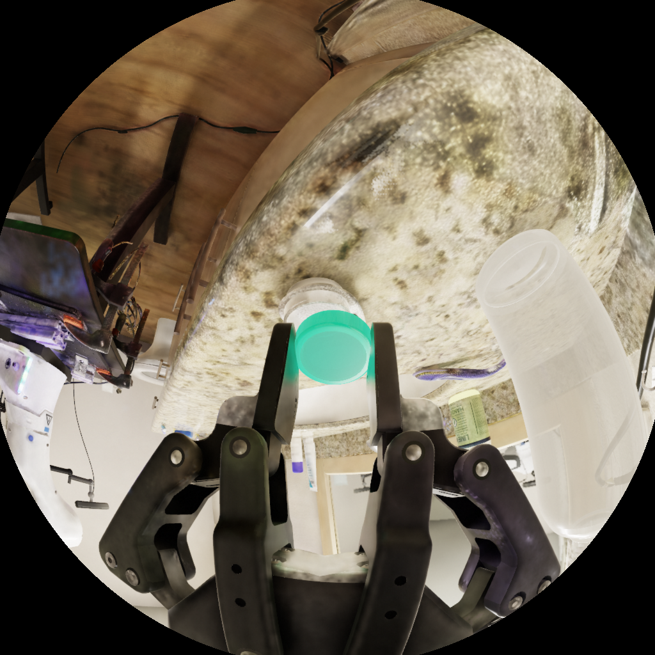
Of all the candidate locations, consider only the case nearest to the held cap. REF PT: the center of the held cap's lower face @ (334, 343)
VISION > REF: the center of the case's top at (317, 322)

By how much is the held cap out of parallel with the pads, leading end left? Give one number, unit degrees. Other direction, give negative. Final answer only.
0
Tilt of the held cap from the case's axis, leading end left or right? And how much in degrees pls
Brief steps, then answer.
Leading end at (334, 343)
10 mm back along its center line: (333, 361)
If it were straight, that would be at (337, 367)
The difference has a component of 3.7 px left
At about 2.72 px/mm, that's 3.7 / 2.72 = 1.4 mm
Its rear end leans asin(1.4 / 10) = 8° that way, so its leading end points right
Final answer: Right, 8 degrees
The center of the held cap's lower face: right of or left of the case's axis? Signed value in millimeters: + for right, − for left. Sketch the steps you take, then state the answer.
Leading end at (334, 343), case at (317, 322)
Gap along the axis ≈ 10.2 mm
Pushed straight on, it lands at (331, 322)
Its miss has a component of 13.5 px right
Scale that way ≈ 2.42 px/mm
Offset = 13.5 / 2.42 = 5.6 mm
Final answer: 5.6
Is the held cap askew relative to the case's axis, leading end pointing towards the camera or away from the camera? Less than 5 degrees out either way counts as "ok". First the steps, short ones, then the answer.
If it were straight, the held cap would be seen about 63° from end-on
It's seen about 38° from end-on
Its rear end leans 63 - 38 = 25° towards the camera, so its leading end points away from the camera
Final answer: Away
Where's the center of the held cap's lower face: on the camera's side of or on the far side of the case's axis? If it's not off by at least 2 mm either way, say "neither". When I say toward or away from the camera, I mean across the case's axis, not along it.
neither
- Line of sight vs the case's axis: 58 degrees
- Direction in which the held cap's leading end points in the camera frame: [0.06, -0.56, 0.83]
